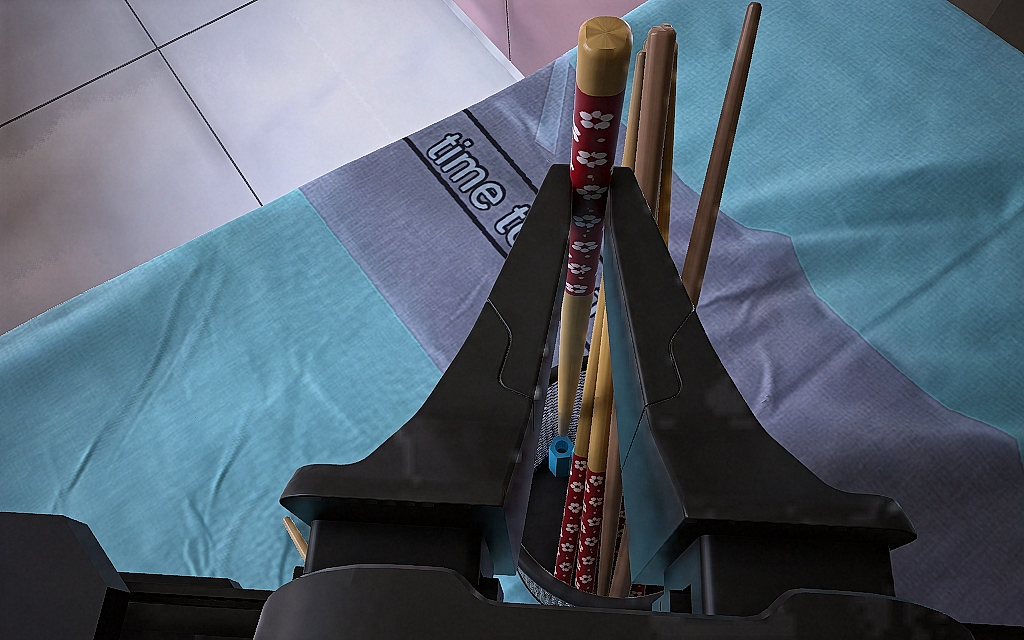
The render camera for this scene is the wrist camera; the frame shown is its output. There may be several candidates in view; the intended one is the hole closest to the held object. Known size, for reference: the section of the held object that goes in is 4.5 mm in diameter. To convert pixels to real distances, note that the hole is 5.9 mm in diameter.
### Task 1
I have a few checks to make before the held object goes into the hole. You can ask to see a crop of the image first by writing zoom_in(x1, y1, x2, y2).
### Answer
zoom_in(520, 400, 620, 500)
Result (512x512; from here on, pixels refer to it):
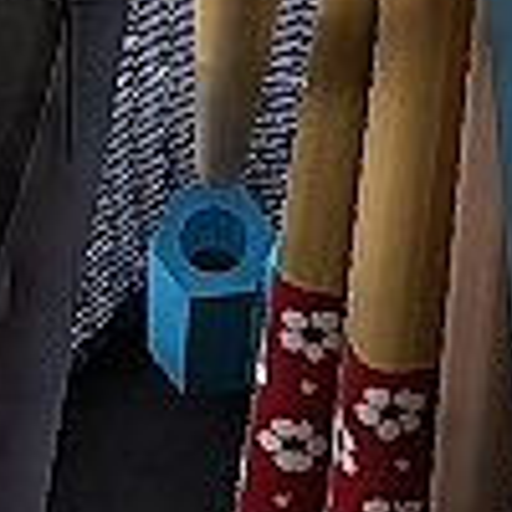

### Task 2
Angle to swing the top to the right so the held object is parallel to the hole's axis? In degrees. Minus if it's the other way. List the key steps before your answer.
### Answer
Lower end at [218, 170]
30 mm back along its center line: [229, 76]
If it were straight, that would be at [226, 51]
The difference has a component of 4.2 px to the right
At about 13.38 px/mm, that's 4.2 / 13.38 = 0.3 mm
Its top leans asin(0.3 / 30) = 1° that way, so its lower end points to the left
Answer: -1

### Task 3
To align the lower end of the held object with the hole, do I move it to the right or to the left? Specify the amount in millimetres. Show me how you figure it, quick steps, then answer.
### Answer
Lower end at [218, 170], hole at [214, 240]
Gap along the axis ≈ 18.1 mm
Pushed straight in, it lands at [214, 234]
Its miss has a component of 0.4 px to the right
Scale that way ≈ 11.7 px/mm
Offset = 0.4 / 11.7 = 0.0 mm
Answer: 0.0 mm

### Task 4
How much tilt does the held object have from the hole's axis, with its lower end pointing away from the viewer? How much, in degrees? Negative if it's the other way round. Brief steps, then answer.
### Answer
If it were straight, the held object would be seen about 17° from end-on
It's seen about 14° from end-on
Its top leans 17 - 14 = 3° toward the viewer, so its lower end points away from the viewer
Answer: 3
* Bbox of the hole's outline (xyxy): [179, 206, 248, 273]
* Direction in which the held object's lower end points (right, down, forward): [0.03, 0.37, 0.93]
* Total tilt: 4 degrees
